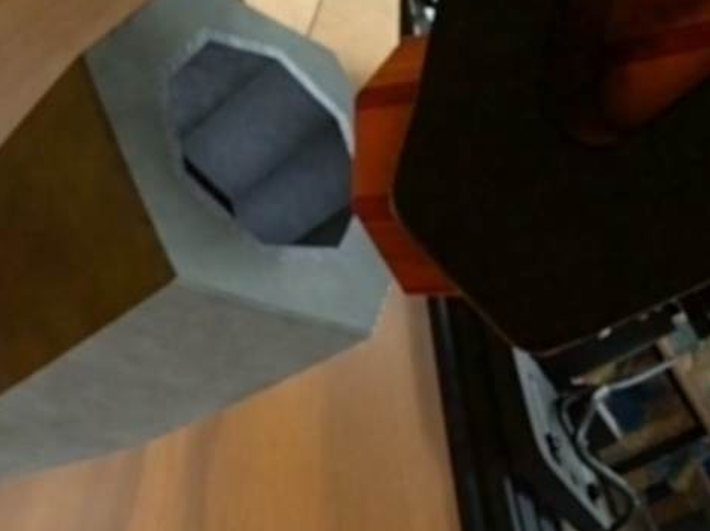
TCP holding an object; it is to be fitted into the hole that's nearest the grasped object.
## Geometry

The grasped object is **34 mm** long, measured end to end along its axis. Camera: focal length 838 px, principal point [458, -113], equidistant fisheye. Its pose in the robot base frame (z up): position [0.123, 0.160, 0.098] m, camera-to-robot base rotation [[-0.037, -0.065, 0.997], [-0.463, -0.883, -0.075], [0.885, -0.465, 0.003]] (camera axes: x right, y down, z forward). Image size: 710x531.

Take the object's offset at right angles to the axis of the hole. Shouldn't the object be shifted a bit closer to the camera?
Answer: No
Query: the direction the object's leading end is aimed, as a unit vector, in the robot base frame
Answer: [0.48, 0.12, -0.87]
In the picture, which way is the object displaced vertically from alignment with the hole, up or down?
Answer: Down
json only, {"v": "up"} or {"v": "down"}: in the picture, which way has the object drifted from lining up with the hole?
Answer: {"v": "down"}
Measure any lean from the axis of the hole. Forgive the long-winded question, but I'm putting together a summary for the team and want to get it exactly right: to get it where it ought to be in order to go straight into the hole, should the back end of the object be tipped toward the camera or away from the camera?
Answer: Away
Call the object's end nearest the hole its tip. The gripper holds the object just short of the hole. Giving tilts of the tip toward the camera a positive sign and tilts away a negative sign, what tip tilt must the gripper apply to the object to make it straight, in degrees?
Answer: +8.1°
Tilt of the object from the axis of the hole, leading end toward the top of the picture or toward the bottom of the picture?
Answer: up
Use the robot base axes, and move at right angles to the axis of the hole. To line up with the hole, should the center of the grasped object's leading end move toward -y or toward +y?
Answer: +y
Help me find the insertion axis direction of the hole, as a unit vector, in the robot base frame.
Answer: [0.29, -0.25, -0.92]
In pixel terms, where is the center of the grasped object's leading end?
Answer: [431, 169]
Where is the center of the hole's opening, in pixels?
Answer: [270, 142]
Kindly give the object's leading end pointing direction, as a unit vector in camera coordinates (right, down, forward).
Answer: [-0.85, 0.26, 0.46]
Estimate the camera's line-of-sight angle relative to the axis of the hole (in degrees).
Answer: 51.4 degrees
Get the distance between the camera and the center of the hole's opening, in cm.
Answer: 8.3 cm
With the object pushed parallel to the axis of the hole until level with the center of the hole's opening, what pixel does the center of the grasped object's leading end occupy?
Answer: [314, 248]
